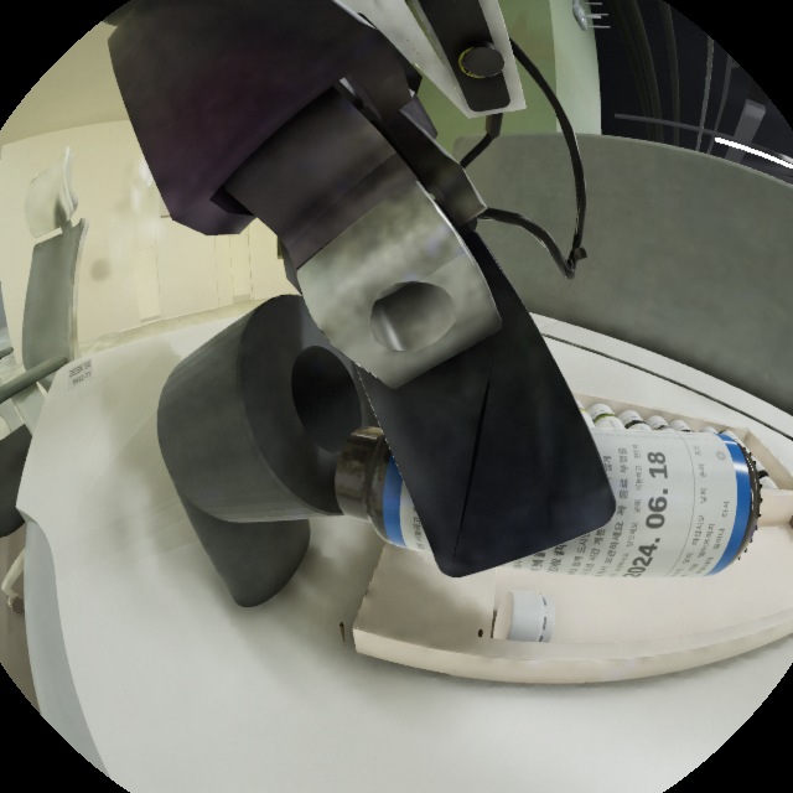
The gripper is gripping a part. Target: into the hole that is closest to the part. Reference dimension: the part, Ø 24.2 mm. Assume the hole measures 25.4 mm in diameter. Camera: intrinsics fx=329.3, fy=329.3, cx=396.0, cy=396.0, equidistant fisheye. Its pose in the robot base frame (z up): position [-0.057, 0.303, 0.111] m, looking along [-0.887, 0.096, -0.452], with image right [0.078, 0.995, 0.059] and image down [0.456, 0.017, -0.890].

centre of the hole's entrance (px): [330, 398]
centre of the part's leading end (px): [362, 472]
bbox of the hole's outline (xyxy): [291, 346, 361, 454]
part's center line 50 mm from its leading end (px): [634, 504]
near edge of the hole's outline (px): [293, 402]
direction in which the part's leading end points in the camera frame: [-0.90, -0.05, 0.43]
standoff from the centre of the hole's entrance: 7.3 mm
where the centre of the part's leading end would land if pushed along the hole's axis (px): [332, 478]
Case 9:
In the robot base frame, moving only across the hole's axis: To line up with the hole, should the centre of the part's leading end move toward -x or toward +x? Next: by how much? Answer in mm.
-x, 14.2 mm
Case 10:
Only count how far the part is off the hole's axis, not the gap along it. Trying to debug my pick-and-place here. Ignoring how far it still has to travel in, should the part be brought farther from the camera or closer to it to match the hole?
Farther
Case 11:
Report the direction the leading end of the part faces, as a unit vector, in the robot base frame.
[-0.47, -0.86, -0.20]
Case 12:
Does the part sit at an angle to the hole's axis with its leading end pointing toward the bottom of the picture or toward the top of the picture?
up
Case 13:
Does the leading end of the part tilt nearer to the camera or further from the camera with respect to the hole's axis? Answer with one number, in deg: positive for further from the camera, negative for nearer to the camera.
2
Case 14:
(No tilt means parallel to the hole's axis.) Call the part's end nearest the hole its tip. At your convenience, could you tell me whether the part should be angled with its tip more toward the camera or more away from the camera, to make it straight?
Toward
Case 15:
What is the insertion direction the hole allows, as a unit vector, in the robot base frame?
[-0.29, -0.83, -0.47]
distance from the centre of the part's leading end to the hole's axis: 18.0 mm
